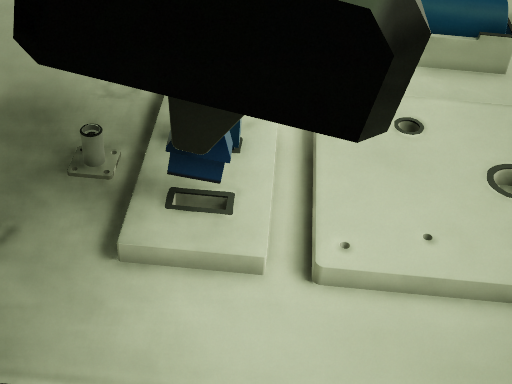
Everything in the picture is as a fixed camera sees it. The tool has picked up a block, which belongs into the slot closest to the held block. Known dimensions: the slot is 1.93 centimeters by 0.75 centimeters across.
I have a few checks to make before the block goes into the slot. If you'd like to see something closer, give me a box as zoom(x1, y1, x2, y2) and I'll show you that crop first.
zoom(120, 130, 240, 250)
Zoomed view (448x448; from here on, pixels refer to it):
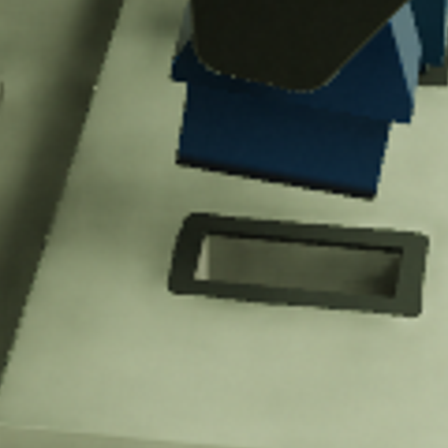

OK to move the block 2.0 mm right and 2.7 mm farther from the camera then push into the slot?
No. Swing the block's rear end 7.9° left, pivoting on its bottom. Then make that move, and guide it straight in.
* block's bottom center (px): (279, 161)
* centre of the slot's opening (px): (299, 263)
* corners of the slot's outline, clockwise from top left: (204, 228), (404, 247), (395, 298), (191, 279)
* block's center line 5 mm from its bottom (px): (287, 118)
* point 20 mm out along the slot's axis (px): (301, 95)
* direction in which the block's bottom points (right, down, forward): [-0.20, 0.75, 0.63]
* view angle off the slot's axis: 49.2°
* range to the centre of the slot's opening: 24.7 cm
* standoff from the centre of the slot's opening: 14.6 mm
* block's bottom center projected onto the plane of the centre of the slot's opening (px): (278, 282)
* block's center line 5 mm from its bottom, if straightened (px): (279, 117)
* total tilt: 7.9°
